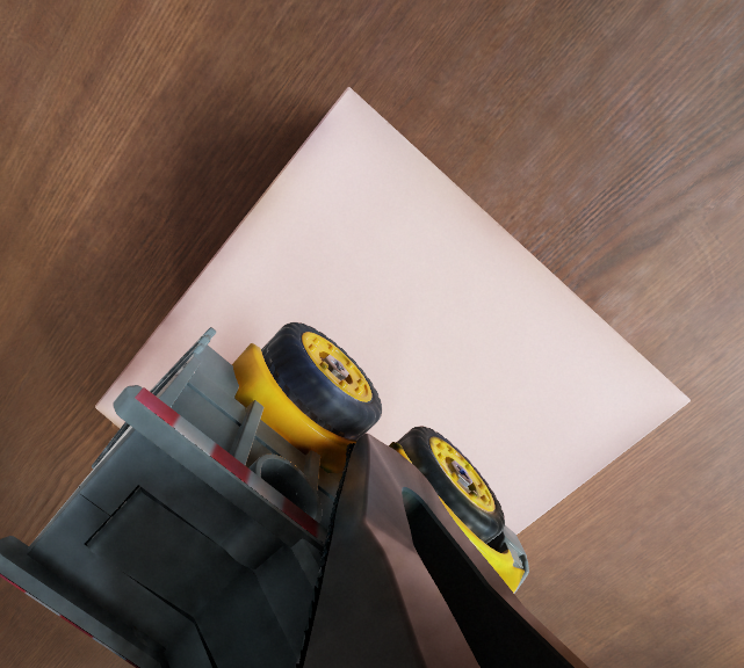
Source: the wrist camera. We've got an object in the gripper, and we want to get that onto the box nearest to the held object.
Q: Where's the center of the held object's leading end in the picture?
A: (320, 462)

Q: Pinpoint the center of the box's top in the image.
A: (362, 404)

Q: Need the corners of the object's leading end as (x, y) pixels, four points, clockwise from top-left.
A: (319, 326), (468, 453), (322, 575), (182, 470)

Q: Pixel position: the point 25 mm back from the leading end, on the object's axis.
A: (315, 519)

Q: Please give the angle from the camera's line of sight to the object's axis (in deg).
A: 33

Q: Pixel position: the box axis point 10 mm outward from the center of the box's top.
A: (361, 414)

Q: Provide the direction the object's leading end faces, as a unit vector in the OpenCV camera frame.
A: [0.09, -0.34, 0.94]

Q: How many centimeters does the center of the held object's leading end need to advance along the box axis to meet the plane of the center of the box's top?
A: 7.93 cm

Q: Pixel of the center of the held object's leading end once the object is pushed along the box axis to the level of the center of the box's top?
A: (344, 371)

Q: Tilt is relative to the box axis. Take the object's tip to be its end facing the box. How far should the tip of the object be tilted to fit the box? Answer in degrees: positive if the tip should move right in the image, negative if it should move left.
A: +5°

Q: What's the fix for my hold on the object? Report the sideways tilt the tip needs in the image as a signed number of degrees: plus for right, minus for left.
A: 5°

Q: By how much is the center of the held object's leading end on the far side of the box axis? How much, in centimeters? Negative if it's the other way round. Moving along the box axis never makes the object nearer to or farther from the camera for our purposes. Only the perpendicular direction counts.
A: -1.31

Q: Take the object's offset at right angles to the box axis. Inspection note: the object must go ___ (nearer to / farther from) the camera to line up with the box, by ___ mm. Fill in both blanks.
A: Farther from, 13.1 mm

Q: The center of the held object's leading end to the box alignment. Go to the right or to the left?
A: Right

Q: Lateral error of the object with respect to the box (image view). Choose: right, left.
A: Left

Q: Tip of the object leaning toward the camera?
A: Yes

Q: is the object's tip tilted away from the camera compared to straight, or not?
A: no
